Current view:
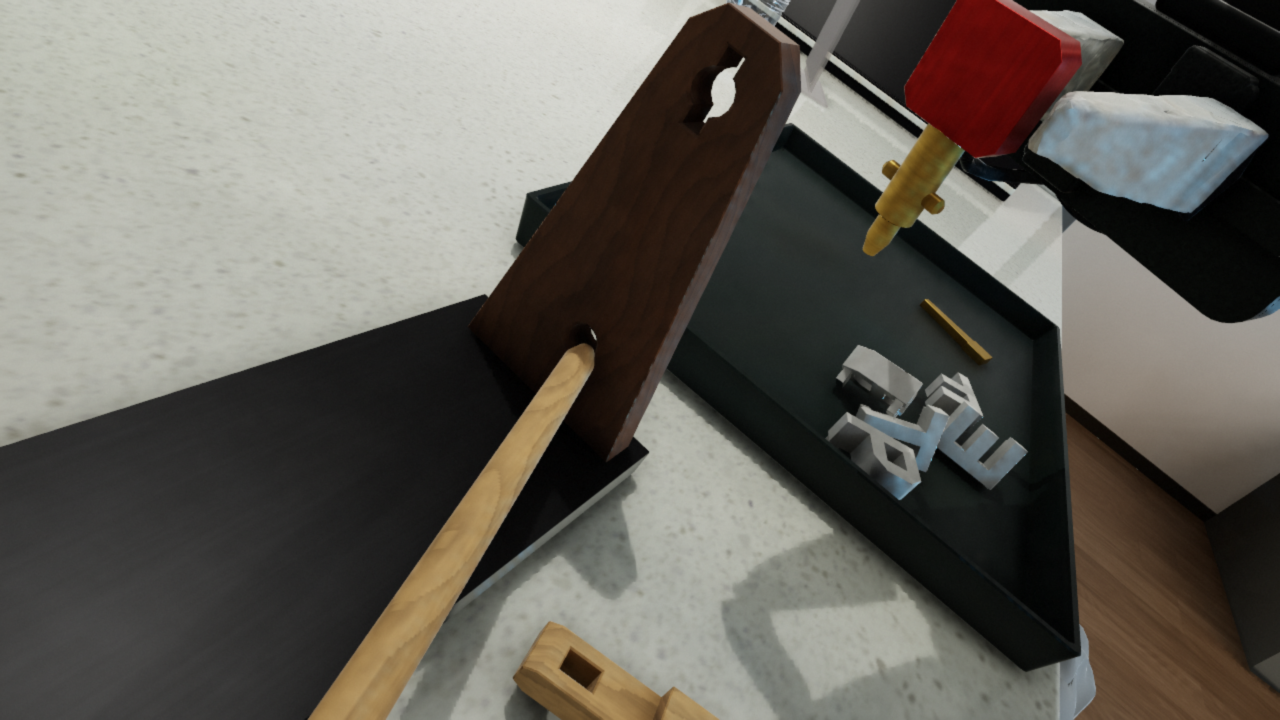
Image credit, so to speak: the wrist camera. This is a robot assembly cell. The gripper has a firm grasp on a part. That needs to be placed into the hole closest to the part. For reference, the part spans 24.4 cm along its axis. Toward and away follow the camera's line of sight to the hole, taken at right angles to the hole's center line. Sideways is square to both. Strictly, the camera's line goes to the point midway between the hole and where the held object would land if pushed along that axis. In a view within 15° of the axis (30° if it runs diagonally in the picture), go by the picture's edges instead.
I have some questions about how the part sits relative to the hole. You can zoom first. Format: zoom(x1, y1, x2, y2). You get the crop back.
zoom(510, 270, 690, 450)
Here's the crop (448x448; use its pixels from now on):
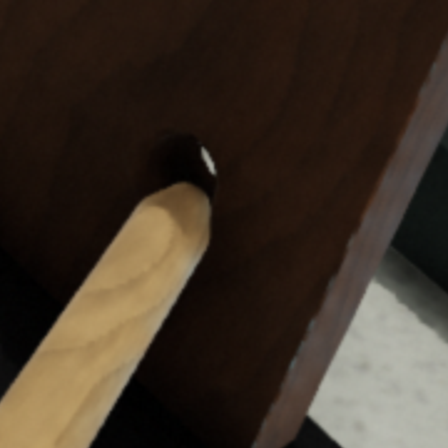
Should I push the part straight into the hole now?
Not yet. Tilt the part's tail end 13.8 deg up in the image and 13.9 deg farther from the camera, pivoting on its leading end. Shift the part 3.1 mm up in the image and 2.3 mm farther from the camera. Then guide it straight in.
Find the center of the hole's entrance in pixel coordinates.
[178, 175]
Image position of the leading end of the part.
[186, 205]
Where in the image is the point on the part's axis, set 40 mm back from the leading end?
[63, 395]
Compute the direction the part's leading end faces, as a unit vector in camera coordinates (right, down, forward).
[0.19, -0.40, 0.89]
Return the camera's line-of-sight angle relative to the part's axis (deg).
28.1 deg
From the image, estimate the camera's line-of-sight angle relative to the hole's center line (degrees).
38.2 deg
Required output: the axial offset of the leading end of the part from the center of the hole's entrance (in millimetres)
3.9 mm
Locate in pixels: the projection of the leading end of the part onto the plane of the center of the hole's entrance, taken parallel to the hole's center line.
[207, 195]
